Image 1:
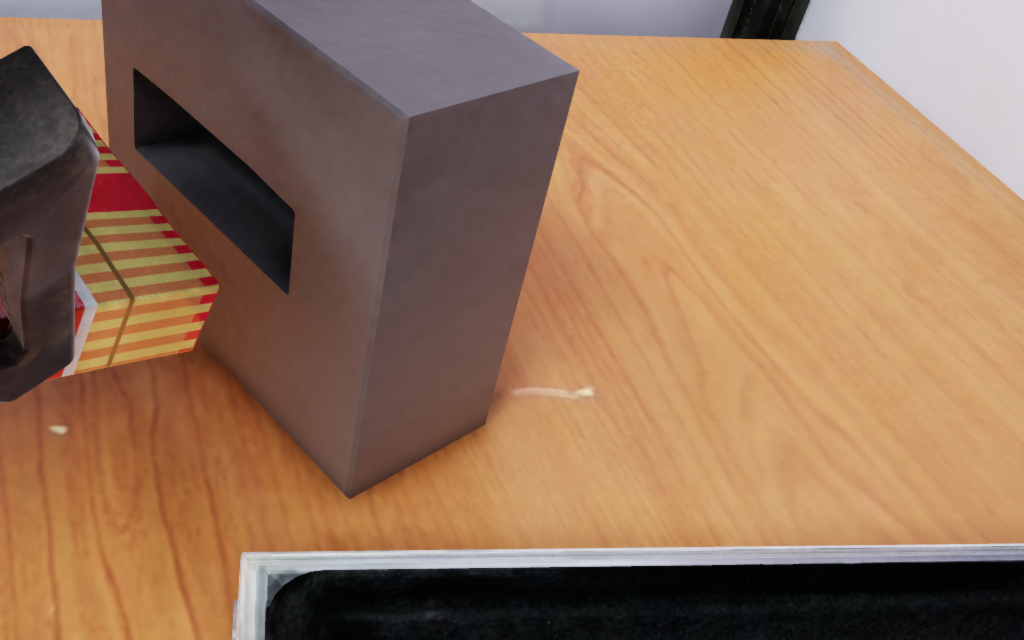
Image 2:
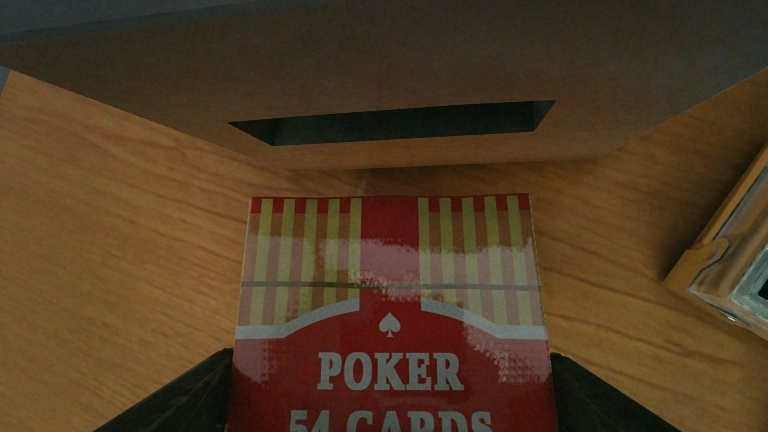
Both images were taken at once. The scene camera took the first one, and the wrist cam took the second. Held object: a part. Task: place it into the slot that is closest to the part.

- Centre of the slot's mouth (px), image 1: [207, 175]
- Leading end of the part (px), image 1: [134, 223]
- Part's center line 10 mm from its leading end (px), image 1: [95, 227]
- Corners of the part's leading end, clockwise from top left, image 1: [78, 103], [224, 284], [194, 351], [57, 171]
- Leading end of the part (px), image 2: [389, 207]
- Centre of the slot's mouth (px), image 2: [387, 126]
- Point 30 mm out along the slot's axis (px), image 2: [388, 255]
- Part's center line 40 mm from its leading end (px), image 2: [389, 374]
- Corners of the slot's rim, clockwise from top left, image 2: [221, 121], [559, 97], [533, 131], [273, 146]
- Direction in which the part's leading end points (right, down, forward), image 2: [0.00, -0.95, 0.30]
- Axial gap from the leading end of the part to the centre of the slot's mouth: 18 mm
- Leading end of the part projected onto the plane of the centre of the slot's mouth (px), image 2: [388, 136]
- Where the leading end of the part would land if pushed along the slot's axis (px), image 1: [203, 203]
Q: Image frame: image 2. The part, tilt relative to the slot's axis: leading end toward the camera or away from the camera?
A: Away
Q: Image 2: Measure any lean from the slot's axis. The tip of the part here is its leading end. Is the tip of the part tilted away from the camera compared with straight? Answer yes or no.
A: yes
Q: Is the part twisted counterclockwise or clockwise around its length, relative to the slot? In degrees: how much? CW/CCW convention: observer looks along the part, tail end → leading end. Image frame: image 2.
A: Clockwise, 9 degrees
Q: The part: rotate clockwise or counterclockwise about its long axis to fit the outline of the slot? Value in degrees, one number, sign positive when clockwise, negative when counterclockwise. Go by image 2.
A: -9
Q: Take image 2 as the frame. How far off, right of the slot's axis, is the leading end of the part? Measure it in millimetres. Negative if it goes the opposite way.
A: 0
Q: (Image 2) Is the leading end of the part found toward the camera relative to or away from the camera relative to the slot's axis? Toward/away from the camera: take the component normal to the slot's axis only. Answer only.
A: Away
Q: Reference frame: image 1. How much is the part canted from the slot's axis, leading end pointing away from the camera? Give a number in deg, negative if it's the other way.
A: 11
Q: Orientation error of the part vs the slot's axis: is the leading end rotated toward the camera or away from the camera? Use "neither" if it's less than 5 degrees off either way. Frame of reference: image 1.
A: Away
